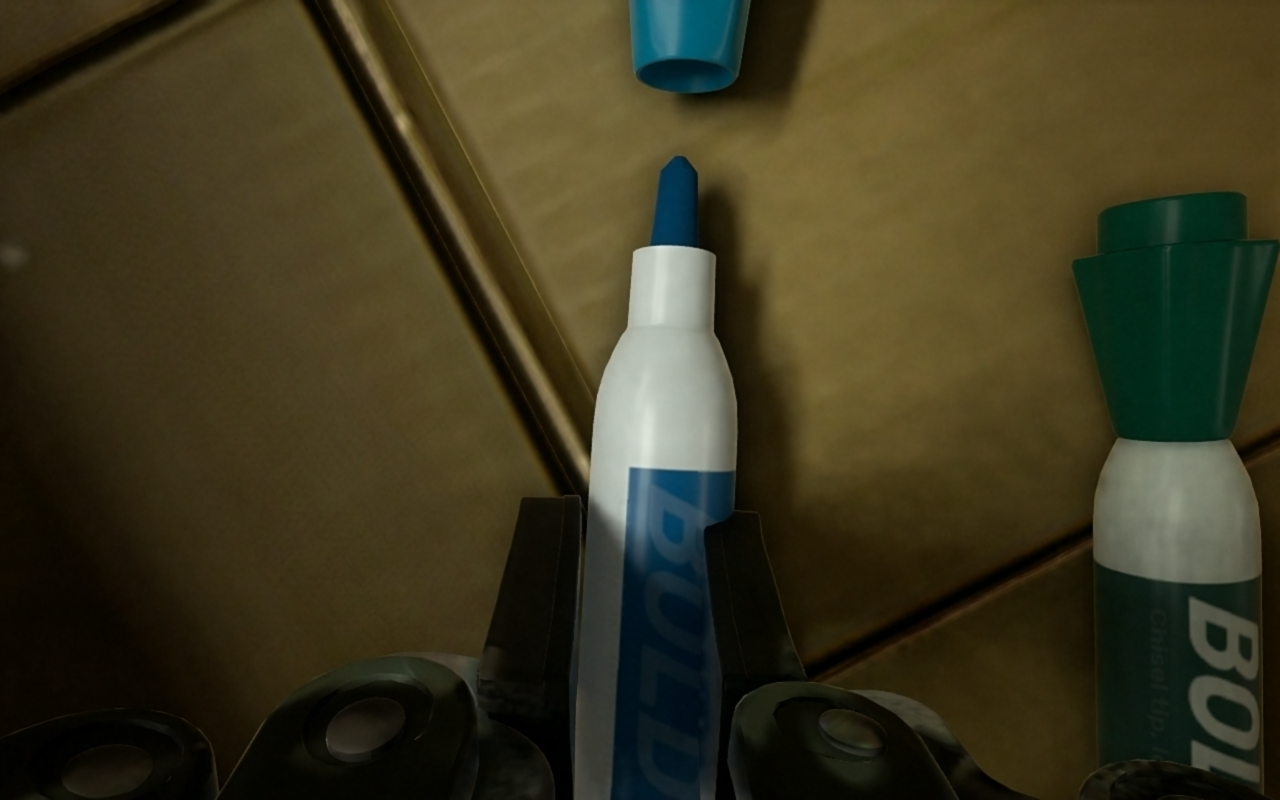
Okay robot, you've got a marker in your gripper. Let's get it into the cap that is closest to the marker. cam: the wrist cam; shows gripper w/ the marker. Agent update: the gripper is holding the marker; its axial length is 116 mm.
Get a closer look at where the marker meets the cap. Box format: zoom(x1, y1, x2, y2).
zoom(420, 20, 920, 520)
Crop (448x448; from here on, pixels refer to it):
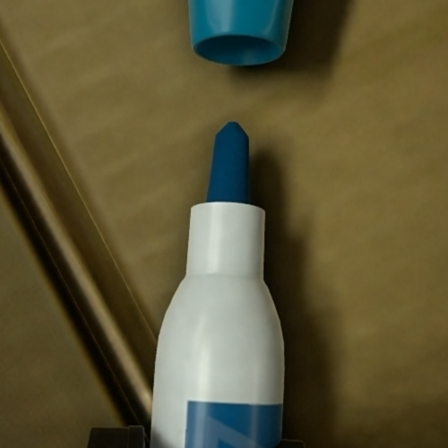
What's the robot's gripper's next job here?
Tilt the marker's rear end 6° farther from the camera, pivoting on its leading end. Move the marker 2 mm closer to the camera. Then guide it straight in.
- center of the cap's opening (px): [238, 50]
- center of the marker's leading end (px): [232, 123]
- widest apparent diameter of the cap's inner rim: 83 px
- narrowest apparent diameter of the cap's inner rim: 29 px
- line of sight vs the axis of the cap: 71°
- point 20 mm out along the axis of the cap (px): [230, 204]
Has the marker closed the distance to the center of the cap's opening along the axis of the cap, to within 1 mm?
no
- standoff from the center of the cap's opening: 9 mm
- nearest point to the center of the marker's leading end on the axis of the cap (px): [234, 119]
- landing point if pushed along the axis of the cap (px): [235, 56]
